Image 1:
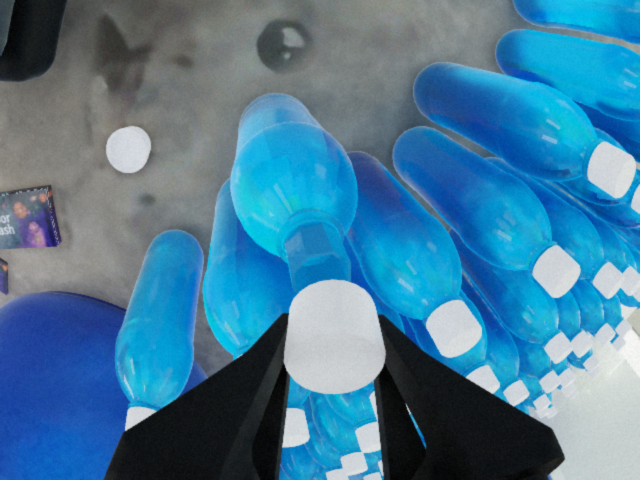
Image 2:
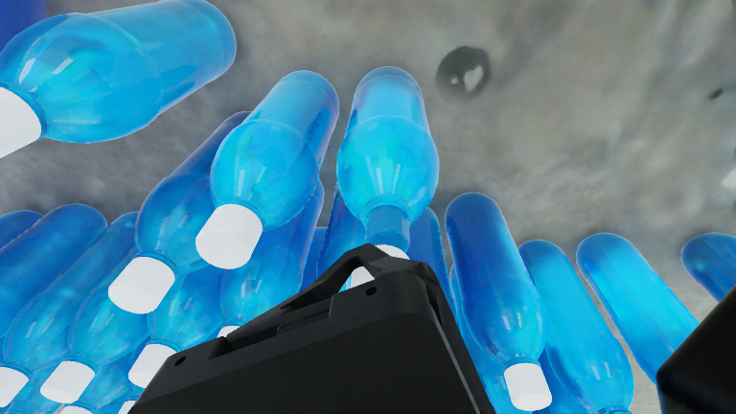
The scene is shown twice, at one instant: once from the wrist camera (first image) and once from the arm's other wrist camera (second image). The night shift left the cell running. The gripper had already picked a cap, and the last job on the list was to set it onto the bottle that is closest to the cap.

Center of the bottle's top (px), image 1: (321, 277)
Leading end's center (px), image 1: (332, 315)
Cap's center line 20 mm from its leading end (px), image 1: (334, 357)
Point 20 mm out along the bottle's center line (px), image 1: (333, 314)
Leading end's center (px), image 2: (382, 271)
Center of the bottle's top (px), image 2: (386, 245)
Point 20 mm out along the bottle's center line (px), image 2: (386, 272)
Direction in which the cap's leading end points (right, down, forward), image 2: [0.00, -0.37, 0.93]
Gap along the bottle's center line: 18.4 mm
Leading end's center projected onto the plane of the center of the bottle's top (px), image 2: (382, 247)
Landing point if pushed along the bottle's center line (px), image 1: (321, 281)

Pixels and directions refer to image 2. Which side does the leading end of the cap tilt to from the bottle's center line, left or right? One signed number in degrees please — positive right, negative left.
-3

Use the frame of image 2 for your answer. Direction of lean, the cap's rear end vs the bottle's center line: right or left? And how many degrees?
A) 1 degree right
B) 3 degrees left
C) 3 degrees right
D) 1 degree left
C

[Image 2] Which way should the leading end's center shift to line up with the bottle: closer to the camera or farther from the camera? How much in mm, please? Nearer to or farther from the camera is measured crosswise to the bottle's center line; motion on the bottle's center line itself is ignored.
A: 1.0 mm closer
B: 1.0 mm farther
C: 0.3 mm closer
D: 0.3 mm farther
A

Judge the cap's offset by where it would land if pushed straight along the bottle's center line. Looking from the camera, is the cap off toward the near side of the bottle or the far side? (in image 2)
Far side

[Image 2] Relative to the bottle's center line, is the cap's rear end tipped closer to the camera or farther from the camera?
Closer

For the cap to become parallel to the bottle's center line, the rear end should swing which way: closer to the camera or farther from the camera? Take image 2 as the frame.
Farther

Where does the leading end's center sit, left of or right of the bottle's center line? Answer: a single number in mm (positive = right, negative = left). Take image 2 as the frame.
-2.2

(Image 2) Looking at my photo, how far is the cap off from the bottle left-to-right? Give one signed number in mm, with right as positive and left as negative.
-2.2 mm

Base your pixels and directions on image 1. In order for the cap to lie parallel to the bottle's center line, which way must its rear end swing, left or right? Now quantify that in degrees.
Right, 9 degrees

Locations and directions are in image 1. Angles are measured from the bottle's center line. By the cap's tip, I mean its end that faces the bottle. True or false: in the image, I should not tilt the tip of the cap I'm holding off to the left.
False
